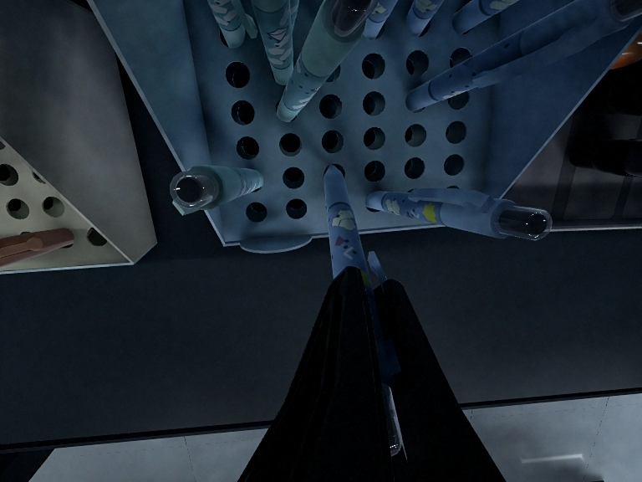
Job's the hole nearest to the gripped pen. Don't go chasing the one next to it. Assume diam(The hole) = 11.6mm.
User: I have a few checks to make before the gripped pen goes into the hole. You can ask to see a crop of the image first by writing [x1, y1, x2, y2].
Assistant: [280, 110, 380, 210]
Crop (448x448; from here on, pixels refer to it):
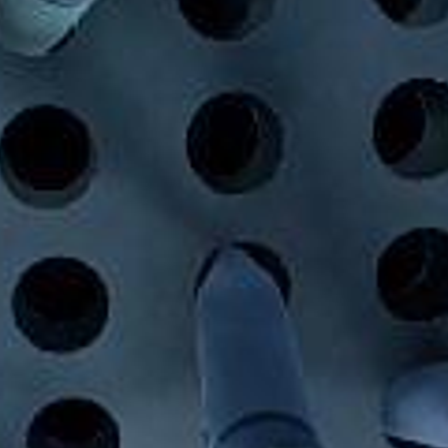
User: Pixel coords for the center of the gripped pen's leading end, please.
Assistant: (230, 253)
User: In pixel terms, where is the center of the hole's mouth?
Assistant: (243, 290)
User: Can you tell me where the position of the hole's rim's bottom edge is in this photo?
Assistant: (242, 339)
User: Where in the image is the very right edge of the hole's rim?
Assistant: (291, 290)
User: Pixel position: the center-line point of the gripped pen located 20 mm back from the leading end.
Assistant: (242, 324)
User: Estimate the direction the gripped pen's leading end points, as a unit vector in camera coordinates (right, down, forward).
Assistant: [-0.04, -0.56, 0.83]
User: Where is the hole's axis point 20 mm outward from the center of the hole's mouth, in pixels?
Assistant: (261, 319)
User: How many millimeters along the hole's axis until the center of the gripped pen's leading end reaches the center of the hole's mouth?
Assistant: Can't tell exactly from nearly end-on: probably 0 to 7 mm. A side view would help.
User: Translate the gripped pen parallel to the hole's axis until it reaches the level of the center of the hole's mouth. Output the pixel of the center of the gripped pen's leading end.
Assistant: (229, 253)
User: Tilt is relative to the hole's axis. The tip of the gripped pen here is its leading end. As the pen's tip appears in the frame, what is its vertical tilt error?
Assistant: Tip tilted up
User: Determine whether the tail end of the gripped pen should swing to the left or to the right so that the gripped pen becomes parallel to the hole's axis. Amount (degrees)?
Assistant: 1 degree right
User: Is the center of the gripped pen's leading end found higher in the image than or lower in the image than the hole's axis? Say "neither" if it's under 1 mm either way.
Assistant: higher
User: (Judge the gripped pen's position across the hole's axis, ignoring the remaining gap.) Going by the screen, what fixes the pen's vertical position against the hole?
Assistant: Bring it lower
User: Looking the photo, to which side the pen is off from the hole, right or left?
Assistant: Left
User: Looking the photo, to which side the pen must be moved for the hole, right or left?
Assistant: Right
